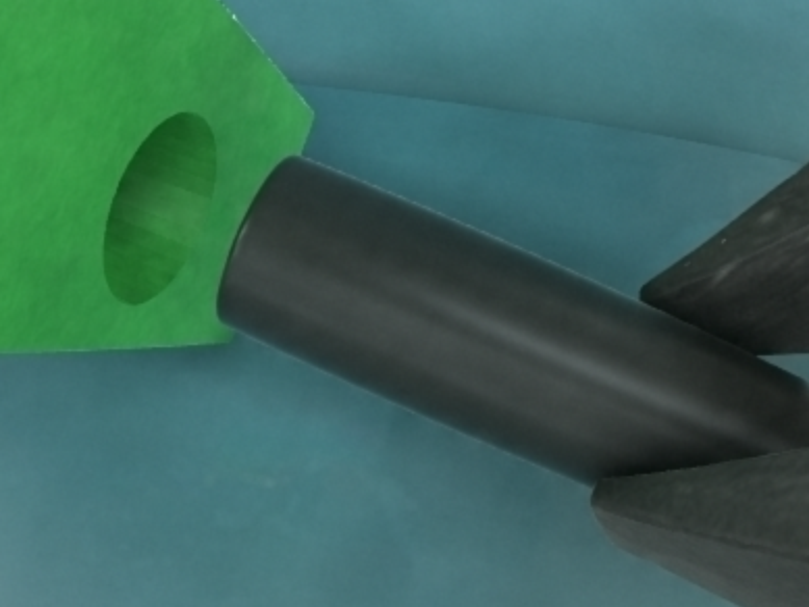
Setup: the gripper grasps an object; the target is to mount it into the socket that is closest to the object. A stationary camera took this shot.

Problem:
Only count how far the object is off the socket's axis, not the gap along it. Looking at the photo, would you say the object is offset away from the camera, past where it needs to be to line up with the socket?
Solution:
No
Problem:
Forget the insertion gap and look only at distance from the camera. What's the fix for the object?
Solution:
Move it away from the camera.
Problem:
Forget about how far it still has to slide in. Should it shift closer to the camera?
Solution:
No
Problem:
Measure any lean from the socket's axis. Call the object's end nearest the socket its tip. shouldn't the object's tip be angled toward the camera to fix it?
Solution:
no
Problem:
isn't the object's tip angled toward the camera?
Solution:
yes
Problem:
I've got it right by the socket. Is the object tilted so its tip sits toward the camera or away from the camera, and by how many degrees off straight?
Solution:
Tip toward the camera, 7°
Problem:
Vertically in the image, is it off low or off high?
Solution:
High
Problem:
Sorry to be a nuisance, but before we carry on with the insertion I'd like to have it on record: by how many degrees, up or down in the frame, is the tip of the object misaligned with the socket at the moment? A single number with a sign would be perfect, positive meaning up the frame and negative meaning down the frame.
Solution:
+3°
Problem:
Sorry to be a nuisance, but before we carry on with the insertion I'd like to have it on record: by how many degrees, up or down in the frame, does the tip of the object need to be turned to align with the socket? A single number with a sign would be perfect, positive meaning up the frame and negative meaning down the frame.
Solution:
-3°
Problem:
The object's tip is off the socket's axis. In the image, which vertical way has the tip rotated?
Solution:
Up
